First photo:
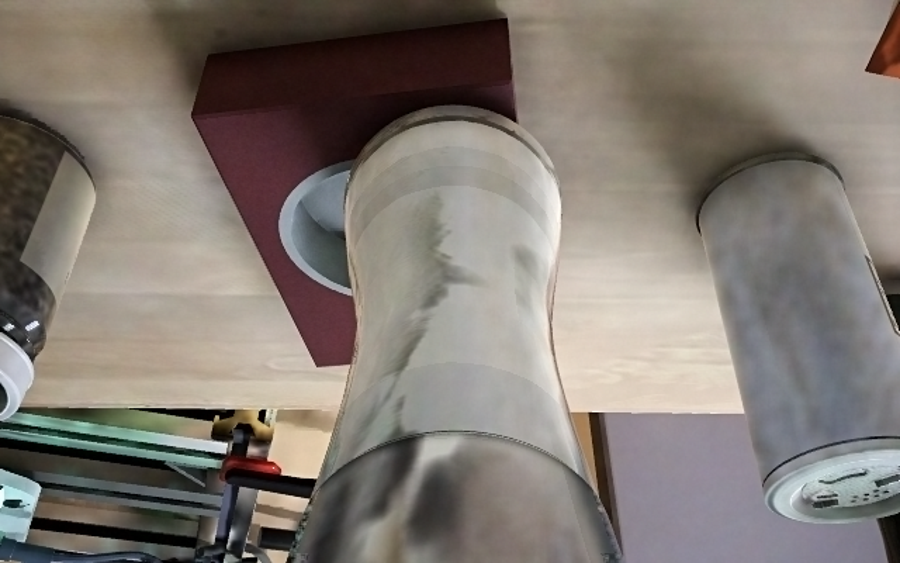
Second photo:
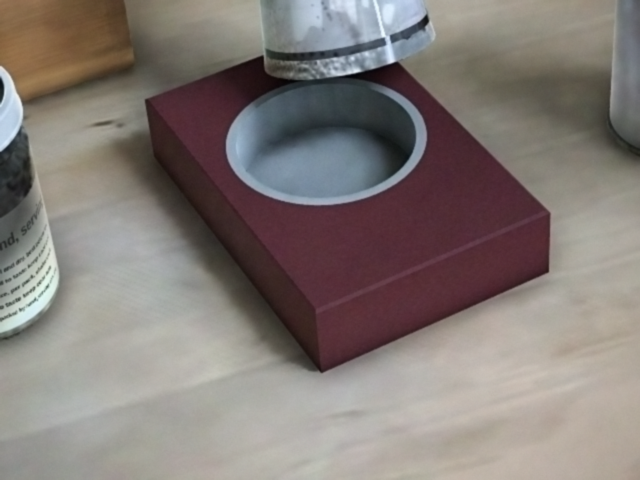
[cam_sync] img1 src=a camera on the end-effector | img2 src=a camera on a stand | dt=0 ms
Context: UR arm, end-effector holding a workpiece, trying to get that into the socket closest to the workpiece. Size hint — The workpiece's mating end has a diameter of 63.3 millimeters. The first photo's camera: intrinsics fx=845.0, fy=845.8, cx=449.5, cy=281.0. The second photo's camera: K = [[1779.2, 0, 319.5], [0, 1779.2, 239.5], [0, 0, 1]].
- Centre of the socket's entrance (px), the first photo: [390, 236]
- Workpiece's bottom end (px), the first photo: [452, 210]
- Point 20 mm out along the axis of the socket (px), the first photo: [387, 285]
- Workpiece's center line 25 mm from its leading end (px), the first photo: [453, 248]
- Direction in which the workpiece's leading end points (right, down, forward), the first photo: [0.00, -0.48, 0.87]
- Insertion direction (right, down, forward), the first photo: [0.00, -0.79, 0.61]
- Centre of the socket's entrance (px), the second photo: [326, 138]
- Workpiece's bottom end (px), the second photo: [350, 52]
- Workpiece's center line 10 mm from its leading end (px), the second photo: [344, 26]
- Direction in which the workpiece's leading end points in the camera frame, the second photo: [0.20, 0.92, 0.34]
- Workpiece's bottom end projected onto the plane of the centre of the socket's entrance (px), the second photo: [352, 81]
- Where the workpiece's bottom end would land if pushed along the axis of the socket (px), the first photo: [452, 177]

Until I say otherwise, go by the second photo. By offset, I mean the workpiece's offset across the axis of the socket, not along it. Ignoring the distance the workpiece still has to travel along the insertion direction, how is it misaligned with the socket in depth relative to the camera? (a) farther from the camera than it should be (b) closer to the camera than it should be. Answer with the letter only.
a

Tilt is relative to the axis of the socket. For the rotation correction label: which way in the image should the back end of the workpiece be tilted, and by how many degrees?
Right, 7°

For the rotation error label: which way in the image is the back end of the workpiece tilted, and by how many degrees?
Left, 7°

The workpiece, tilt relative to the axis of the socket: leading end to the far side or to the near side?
Near side

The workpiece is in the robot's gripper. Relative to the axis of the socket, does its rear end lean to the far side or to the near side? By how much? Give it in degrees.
22° to the far side
